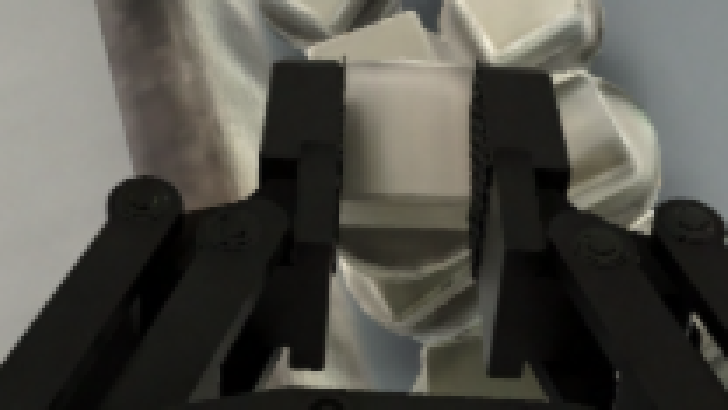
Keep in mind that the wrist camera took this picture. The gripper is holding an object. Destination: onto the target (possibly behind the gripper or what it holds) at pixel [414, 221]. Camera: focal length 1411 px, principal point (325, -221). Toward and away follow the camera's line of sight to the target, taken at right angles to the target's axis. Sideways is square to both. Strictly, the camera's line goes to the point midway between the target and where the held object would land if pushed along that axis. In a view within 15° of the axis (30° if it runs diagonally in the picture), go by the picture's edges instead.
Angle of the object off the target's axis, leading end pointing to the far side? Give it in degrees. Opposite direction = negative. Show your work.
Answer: Leading end at (394, 211)
20 mm back along its center line: (402, 154)
If it were straight, that would be at (365, 150)
The difference has a component of 17.0 px to the near side
At about 7.57 px/mm, that's 17.0 / 7.57 = 2.2 mm
Its top leans asin(2.2 / 20) = 6° that way, so its leading end points to the far side
So: 6
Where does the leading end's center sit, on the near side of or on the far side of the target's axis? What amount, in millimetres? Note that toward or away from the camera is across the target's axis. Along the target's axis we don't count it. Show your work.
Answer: Leading end at (394, 211), target at (414, 221)
Gap along the axis ≈ 15.1 mm
Pushed straight on, it lands at (413, 250)
Its miss has a component of 26.1 px to the near side
Scale that way ≈ 6.78 px/mm
Offset = 26.1 / 6.78 = 3.8 mm
So: 3.8 mm to the near side
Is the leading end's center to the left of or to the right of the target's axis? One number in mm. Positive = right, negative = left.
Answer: -1.9
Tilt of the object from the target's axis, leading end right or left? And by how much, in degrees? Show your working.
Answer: Leading end at (394, 211)
20 mm back along its center line: (402, 154)
If it were straight, that would be at (365, 150)
The difference has a component of 31.5 px right
At about 8.13 px/mm, that's 31.5 / 8.13 = 3.9 mm
Its top leans asin(3.9 / 20) = 11° that way, so its leading end points left
So: 11° left
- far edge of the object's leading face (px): (366, 146)
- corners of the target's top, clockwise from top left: (316, 206), (432, 125), (516, 236), (393, 325)
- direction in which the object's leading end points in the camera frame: [-0.01, 0.60, 0.80]
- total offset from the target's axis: 4.3 mm
